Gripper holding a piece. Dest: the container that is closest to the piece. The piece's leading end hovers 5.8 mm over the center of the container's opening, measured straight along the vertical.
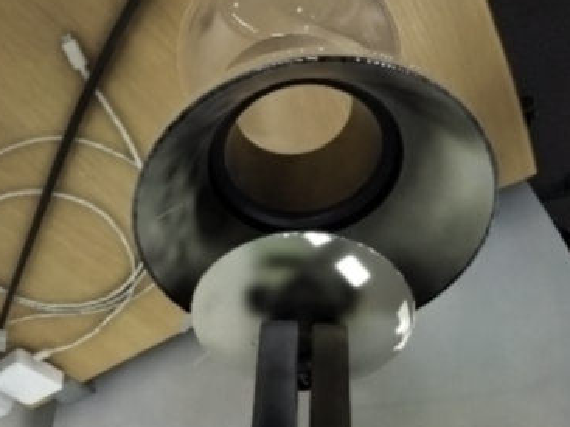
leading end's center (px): [302, 302]
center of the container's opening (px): [324, 231]
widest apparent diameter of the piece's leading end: 186 px
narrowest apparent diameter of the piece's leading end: 135 px
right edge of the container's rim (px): [493, 212]
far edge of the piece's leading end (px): [312, 361]
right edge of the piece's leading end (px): [395, 294]
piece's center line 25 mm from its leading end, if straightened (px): [314, 395]
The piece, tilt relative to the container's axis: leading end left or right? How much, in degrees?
right, 5°
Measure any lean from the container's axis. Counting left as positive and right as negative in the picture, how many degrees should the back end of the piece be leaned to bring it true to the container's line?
-5°
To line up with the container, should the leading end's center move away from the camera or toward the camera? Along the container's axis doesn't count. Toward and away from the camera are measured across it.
toward
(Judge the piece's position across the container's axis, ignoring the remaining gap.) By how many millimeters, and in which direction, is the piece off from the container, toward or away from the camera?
16.3 mm away from the camera
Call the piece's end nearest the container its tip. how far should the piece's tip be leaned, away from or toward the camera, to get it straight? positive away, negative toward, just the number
-7°
